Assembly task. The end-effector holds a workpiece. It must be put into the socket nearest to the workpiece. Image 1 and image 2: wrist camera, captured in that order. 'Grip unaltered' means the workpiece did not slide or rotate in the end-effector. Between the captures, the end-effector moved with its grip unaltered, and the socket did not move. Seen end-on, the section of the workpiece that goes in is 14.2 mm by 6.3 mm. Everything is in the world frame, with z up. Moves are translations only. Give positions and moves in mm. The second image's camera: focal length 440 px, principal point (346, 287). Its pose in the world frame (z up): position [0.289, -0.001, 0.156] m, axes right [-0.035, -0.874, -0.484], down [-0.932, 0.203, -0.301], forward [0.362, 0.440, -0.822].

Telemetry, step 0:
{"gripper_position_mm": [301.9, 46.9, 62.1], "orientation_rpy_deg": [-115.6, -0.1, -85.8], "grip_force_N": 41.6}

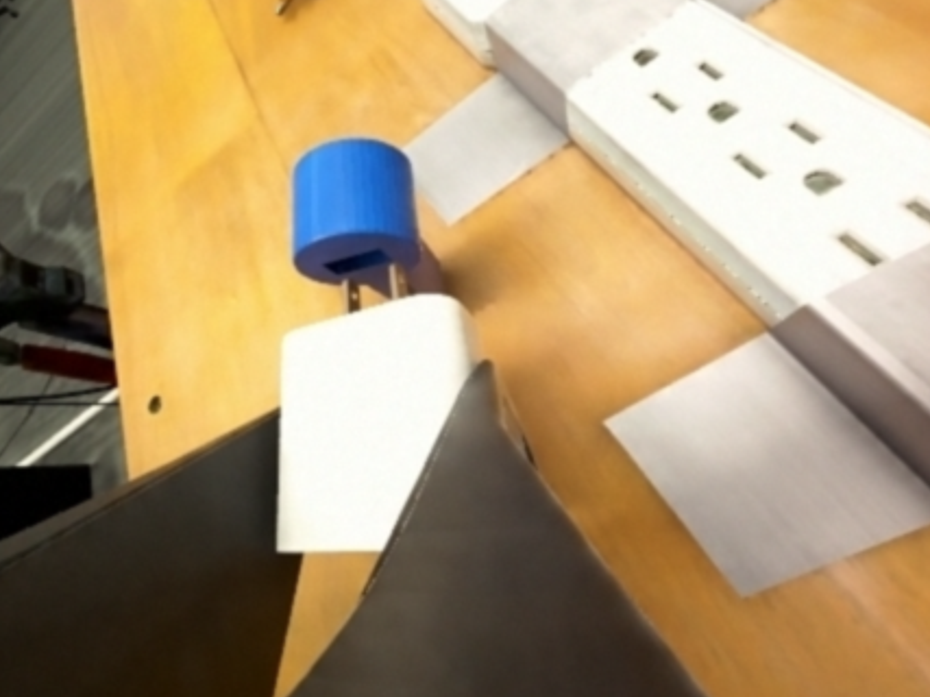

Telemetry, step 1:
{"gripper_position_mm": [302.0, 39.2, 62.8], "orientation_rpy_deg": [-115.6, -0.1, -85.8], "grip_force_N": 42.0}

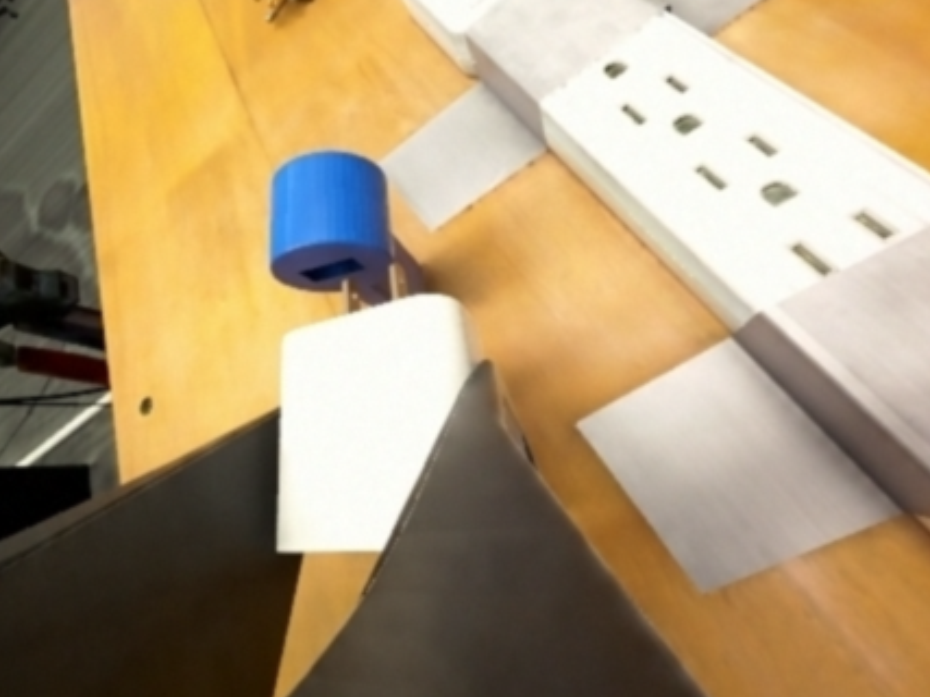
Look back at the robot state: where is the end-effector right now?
[302.0, 39.2, 62.8]

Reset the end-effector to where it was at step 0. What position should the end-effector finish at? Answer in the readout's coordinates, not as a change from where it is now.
[301.9, 46.9, 62.1]

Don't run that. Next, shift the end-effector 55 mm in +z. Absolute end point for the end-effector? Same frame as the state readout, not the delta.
[302.0, 39.2, 117.8]
